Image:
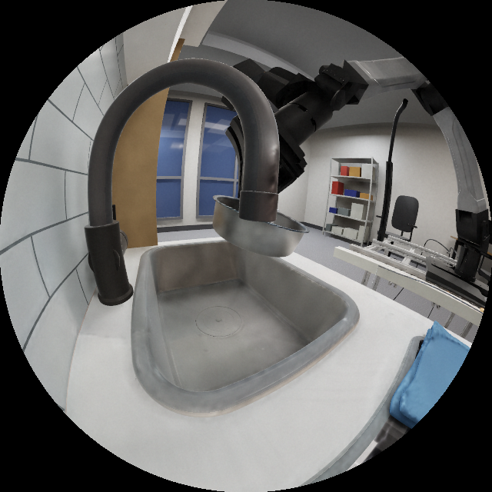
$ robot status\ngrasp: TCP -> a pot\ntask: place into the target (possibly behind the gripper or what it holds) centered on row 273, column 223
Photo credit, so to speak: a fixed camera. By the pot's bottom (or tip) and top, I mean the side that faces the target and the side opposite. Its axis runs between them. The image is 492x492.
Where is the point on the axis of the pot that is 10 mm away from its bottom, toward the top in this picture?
(255, 228)
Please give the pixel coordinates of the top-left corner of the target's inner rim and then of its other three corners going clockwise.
(146, 248), (241, 239), (359, 305), (157, 406)
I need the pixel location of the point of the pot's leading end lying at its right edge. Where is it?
(289, 249)
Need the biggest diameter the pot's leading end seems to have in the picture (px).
82
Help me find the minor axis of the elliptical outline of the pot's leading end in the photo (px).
25
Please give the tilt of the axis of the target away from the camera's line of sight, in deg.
63
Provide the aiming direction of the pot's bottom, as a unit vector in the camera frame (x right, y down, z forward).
[-0.31, 0.88, 0.35]
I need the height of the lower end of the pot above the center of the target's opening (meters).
0.0374
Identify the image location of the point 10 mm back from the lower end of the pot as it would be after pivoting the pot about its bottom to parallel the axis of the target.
(253, 228)
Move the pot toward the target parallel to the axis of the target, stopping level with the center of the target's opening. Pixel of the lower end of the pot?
(250, 270)
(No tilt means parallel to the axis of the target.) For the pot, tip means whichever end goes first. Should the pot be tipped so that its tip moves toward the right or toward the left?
Its tip should move toward the right.
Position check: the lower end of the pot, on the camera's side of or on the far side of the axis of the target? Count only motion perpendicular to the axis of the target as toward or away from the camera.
Far side
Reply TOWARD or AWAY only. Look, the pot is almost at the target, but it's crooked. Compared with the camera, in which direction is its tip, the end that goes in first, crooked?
AWAY
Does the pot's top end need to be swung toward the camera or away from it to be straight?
The top end needs to be swung away from the camera.
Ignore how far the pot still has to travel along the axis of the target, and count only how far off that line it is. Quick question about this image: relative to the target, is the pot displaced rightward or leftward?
It's displaced rightward.
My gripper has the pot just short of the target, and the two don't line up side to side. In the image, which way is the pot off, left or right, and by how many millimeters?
Right, 28.2 mm
